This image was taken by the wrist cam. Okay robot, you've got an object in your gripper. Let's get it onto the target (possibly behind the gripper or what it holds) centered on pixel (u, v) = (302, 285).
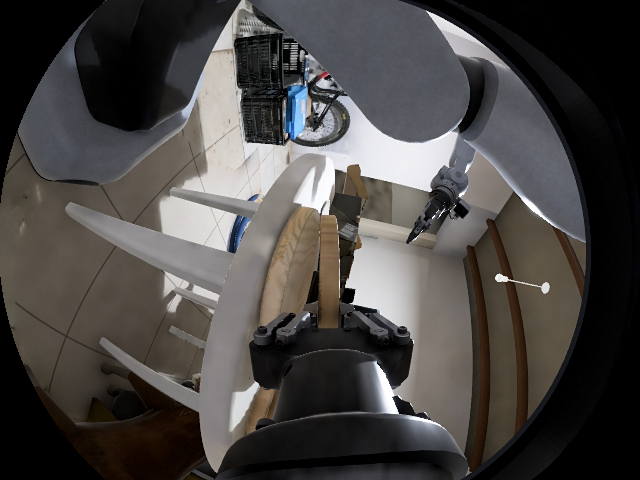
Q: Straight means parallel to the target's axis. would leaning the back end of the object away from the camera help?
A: no
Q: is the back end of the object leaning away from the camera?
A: yes
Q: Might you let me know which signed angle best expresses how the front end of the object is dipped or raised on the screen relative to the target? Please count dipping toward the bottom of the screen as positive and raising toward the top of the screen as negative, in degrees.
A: +12°
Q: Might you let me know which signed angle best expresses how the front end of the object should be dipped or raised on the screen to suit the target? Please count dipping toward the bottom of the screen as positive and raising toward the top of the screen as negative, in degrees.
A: -12°
